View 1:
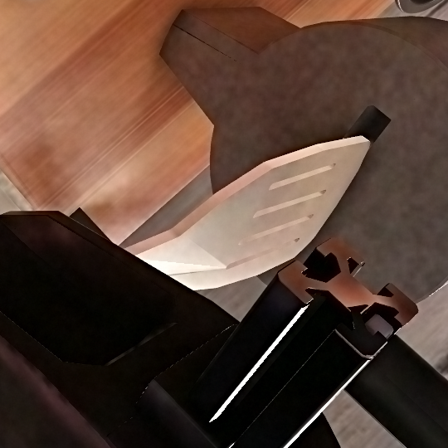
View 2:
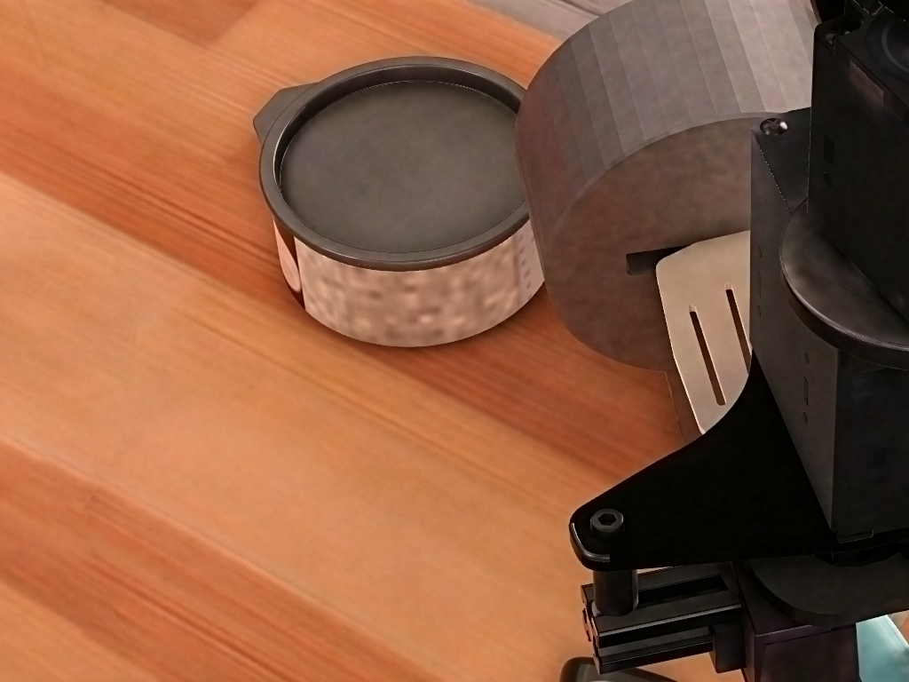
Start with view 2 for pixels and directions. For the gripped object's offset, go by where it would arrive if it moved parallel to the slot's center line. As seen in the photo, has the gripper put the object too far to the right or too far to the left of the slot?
It has put it too far to the right.

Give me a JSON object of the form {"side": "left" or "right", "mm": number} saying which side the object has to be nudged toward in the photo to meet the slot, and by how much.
{"side": "left", "mm": 3.1}

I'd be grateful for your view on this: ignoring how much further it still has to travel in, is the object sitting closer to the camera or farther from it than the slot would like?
closer

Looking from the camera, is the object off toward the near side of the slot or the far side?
Near side

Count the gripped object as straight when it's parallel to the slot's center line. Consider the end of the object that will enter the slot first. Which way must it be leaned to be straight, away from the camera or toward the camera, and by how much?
Away from the camera, 2°

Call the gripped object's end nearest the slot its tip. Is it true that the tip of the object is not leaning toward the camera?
No

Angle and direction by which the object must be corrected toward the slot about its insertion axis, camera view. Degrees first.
6° clockwise

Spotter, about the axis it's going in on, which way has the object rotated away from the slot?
Counterclockwise
